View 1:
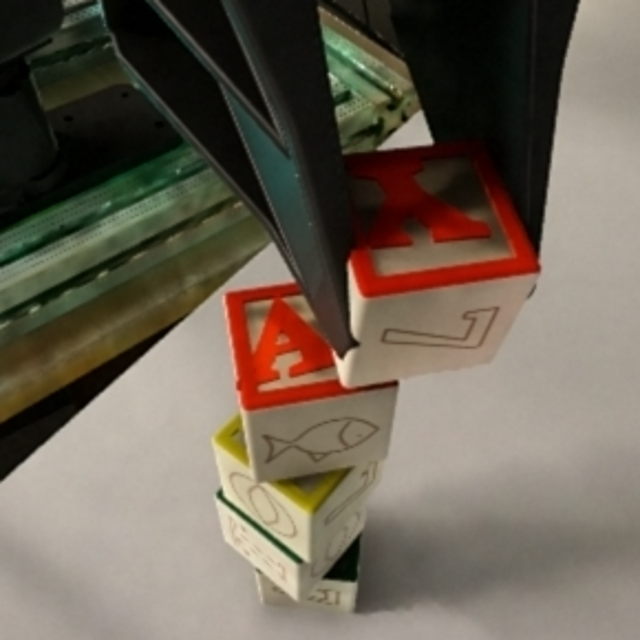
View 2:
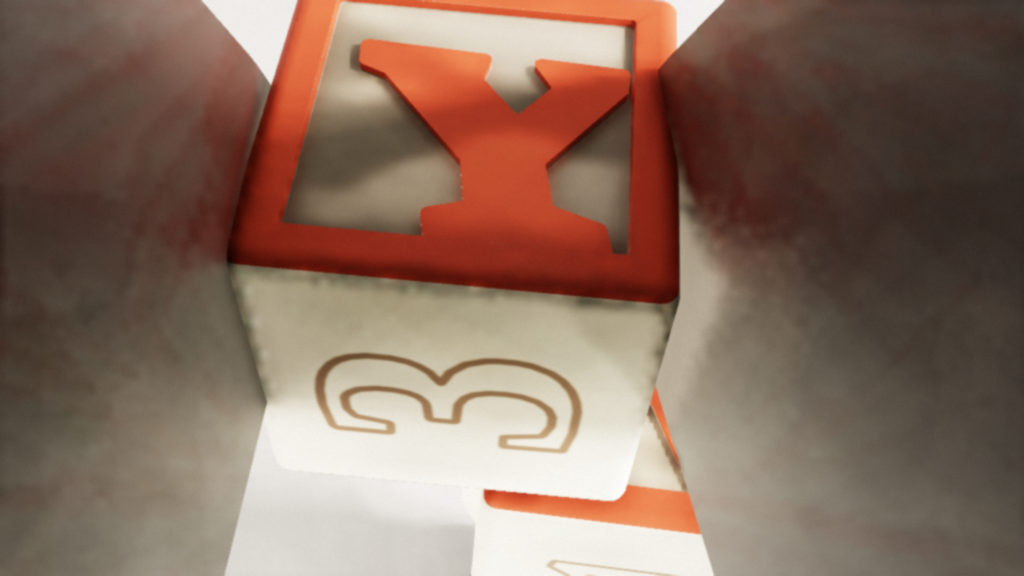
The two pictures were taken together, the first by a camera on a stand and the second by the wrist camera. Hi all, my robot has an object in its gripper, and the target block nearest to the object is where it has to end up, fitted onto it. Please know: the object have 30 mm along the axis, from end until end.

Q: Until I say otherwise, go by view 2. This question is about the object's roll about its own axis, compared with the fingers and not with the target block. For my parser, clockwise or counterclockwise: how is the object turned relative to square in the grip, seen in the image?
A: clockwise
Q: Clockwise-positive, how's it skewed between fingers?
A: +7°
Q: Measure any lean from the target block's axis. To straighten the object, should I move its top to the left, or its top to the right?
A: Top to the right
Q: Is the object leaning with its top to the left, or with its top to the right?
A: Top to the left
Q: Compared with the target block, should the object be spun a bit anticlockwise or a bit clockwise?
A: clockwise
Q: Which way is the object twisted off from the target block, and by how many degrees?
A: Counterclockwise, 2°
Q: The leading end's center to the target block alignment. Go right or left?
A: Right
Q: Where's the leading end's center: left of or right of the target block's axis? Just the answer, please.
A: Left
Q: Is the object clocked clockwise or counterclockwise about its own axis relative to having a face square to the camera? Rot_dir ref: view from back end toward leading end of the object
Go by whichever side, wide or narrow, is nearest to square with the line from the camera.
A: Clockwise
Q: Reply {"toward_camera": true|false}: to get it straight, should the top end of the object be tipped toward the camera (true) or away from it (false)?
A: {"toward_camera": true}
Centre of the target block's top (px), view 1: (307, 334)
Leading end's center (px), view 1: (398, 312)
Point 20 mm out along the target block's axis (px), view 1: (306, 263)
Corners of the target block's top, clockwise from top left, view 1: (220, 288), (364, 269), (402, 385), (239, 411)
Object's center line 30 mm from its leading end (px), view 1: (426, 210)
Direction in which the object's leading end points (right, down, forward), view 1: [-0.08, 0.51, 0.86]
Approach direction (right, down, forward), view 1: [-0.03, 0.60, 0.80]
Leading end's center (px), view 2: (467, 344)
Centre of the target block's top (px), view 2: (659, 374)
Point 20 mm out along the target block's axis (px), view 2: (703, 270)
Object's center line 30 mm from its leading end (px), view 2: (471, 115)
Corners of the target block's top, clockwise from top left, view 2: (519, 220), (815, 260), (821, 552), (479, 506)
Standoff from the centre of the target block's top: 2.0 mm
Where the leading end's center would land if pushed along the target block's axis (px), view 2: (466, 354)
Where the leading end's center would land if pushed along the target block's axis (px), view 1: (397, 319)
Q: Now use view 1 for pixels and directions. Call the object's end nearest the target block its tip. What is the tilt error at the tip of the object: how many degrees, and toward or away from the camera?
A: 6° away from the camera
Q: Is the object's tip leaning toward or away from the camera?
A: It's leaning away from the camera.
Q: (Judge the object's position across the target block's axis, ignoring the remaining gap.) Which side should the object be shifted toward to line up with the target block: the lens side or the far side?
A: the lens side
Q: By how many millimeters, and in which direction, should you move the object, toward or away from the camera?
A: 5.6 mm toward the camera
